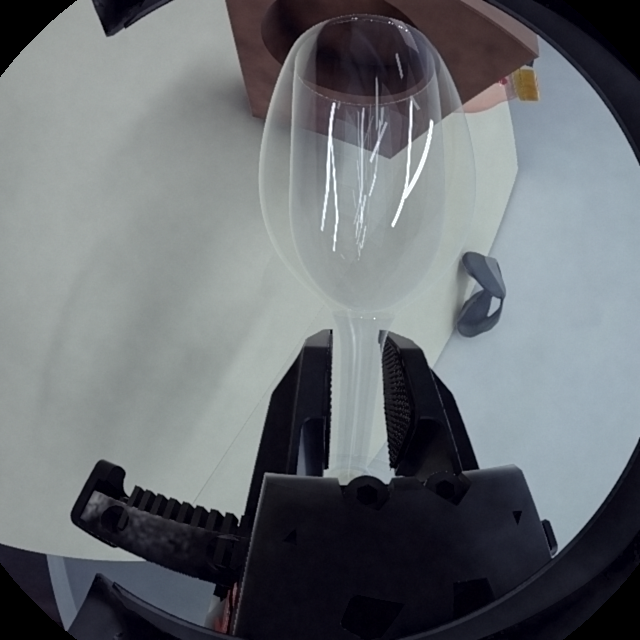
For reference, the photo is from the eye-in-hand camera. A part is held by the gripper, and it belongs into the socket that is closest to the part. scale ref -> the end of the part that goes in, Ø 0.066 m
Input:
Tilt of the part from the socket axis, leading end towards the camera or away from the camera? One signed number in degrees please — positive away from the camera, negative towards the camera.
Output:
6
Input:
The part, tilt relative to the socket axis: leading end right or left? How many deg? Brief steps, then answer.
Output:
Leading end at [365, 67]
50 mm back along its center line: [367, 175]
If it were straight, that would be at [327, 171]
The difference has a component of 36.8 px right
At about 3.0 px/mm, that's 36.8 / 3.0 = 12.3 mm
Its back end leans asin(12.3 / 50) = 14° that way, so its leading end points left
Answer: 14° left
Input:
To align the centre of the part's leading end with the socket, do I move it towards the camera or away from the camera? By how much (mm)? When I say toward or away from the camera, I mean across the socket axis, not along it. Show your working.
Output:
Leading end at [365, 67], socket at [342, 49]
Gap along the axis ≈ 8.5 mm
Pushed straight in, it lands at [370, 54]
Its miss has a component of 4.3 px towards the camera
Scale that way ≈ 1.48 px/mm
Offset = 4.3 / 1.48 = 2.9 mm
Answer: 2.9 mm away
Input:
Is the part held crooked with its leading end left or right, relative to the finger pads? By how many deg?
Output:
1° right
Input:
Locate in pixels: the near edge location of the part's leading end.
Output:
[388, 16]
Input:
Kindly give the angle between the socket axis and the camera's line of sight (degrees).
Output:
47
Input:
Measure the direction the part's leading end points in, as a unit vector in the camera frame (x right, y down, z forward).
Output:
[0.04, -0.99, -0.15]
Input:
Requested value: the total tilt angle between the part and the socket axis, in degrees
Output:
15
